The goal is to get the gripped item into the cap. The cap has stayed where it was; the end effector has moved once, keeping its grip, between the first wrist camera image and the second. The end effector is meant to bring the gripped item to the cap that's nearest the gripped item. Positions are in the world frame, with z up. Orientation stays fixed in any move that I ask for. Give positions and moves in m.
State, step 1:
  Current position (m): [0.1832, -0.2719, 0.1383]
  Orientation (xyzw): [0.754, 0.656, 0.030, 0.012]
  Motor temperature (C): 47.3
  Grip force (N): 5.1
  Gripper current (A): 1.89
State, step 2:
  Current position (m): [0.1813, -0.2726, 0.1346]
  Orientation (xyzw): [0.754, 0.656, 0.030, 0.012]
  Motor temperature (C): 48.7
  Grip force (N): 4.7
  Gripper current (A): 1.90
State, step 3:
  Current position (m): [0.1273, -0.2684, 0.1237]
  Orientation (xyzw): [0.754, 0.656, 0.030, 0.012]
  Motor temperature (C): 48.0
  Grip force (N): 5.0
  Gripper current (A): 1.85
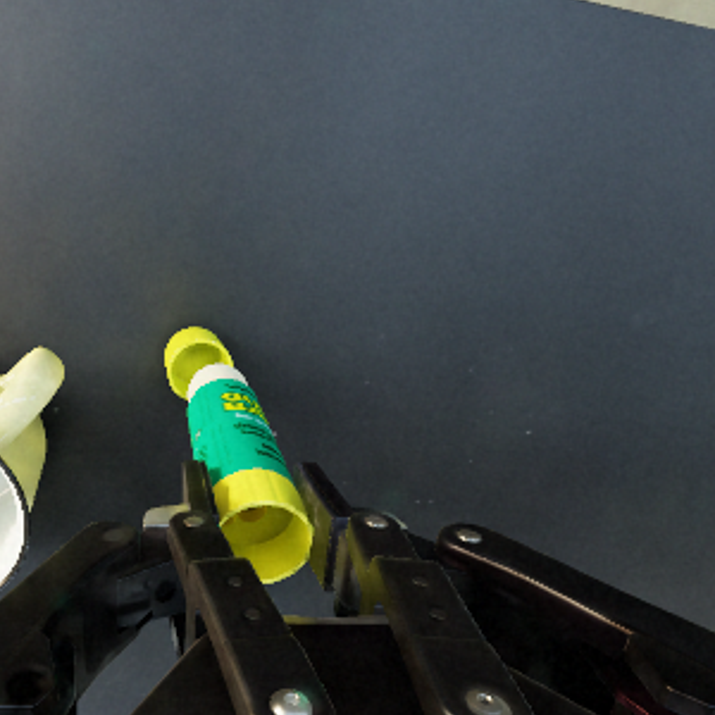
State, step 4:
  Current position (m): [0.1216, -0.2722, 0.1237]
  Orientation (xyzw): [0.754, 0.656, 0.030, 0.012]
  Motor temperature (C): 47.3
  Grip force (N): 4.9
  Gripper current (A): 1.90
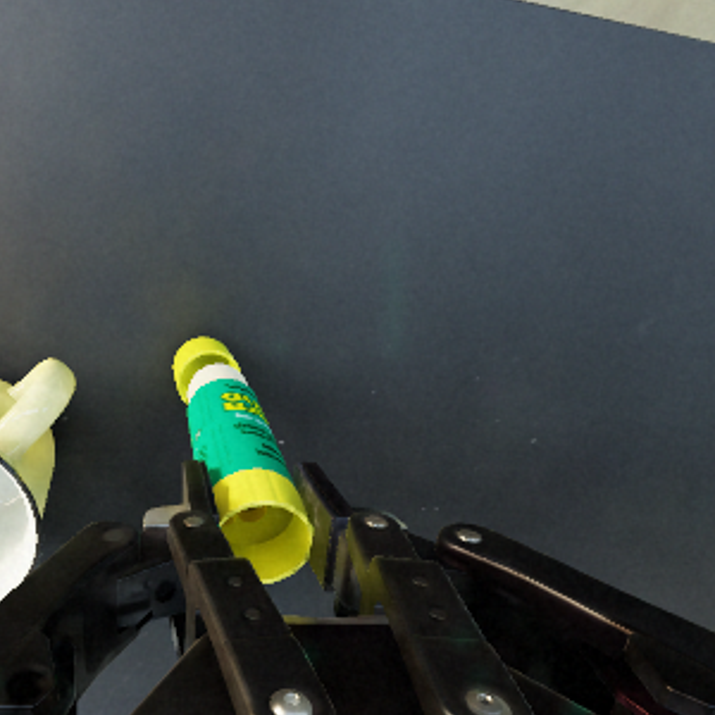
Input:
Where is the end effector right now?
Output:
[0.1216, -0.2722, 0.1237]
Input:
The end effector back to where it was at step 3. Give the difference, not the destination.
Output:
[0.0057, 0.0038, 0.0000]
